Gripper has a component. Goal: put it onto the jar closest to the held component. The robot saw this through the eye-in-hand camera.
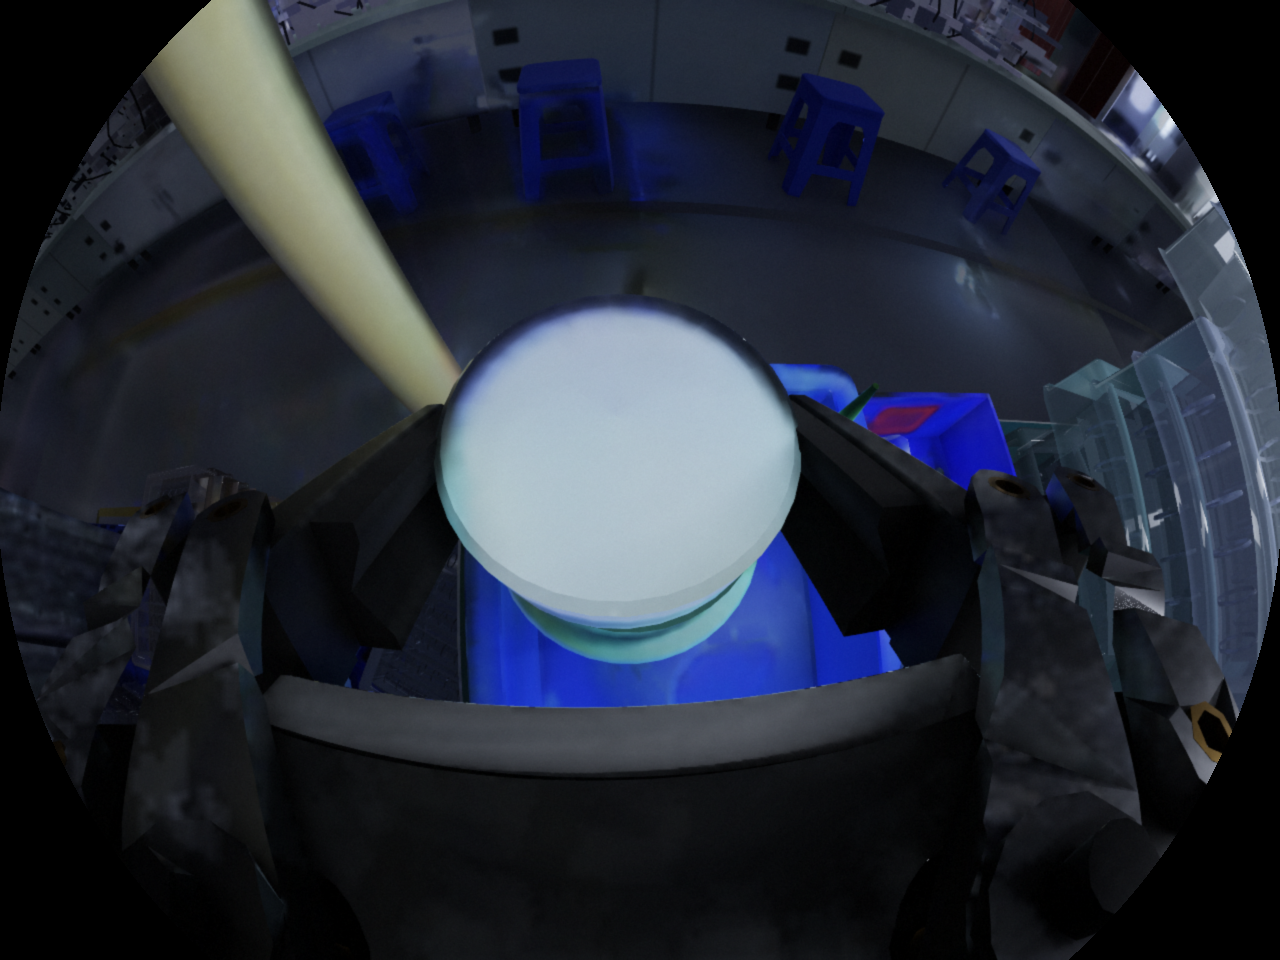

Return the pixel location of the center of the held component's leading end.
(618, 467)
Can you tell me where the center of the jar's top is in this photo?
(630, 492)
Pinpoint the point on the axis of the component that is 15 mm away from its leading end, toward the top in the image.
(616, 430)
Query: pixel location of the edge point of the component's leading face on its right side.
(771, 468)
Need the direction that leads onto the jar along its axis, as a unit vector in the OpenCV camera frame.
[-0.04, 0.31, 0.95]
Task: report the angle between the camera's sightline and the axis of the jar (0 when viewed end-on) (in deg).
17°
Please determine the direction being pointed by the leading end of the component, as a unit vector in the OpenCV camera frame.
[-0.03, 0.42, 0.91]
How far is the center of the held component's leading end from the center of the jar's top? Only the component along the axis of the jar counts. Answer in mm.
5.6 mm
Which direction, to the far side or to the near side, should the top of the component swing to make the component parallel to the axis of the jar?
Near side
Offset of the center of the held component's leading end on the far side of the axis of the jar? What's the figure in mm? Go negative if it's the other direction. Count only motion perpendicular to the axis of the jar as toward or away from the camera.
3.7
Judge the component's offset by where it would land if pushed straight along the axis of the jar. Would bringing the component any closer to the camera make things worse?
No
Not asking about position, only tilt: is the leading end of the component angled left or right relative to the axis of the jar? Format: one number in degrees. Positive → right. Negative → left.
0
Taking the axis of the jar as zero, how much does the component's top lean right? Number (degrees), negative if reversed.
0
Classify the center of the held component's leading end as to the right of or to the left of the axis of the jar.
Left
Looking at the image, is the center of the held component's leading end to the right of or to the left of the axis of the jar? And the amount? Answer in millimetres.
Left, 2.7 mm
